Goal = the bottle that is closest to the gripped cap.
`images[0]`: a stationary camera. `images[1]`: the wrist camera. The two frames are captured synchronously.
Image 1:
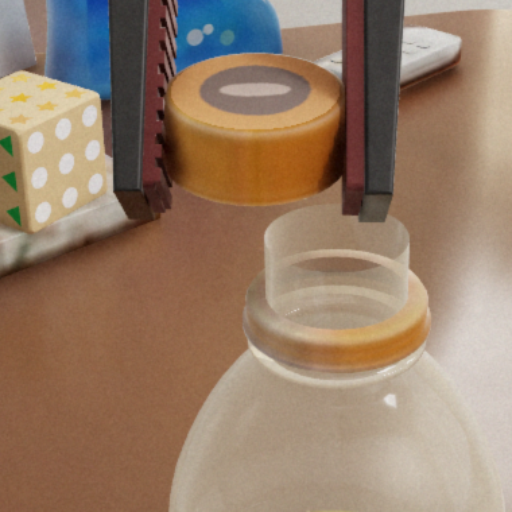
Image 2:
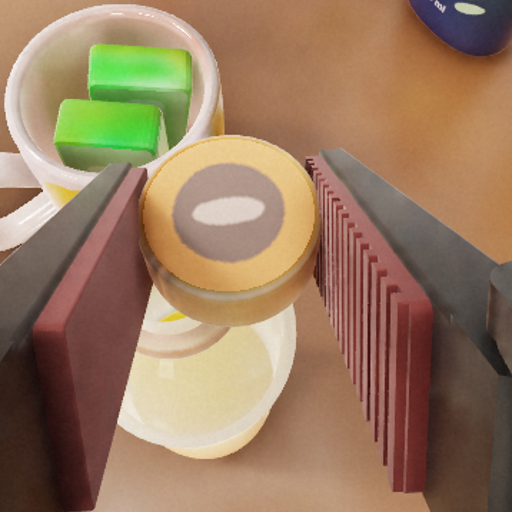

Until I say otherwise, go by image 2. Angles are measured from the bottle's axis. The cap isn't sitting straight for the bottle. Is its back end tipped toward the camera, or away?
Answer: Away
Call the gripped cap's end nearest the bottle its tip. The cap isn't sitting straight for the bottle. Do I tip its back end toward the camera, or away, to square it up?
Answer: Toward
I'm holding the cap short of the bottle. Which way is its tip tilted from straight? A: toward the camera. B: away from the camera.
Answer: A
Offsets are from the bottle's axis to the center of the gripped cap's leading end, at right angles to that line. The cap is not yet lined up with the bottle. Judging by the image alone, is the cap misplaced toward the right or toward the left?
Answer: Toward the right
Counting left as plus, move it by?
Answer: 14 mm
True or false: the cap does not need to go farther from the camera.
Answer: False
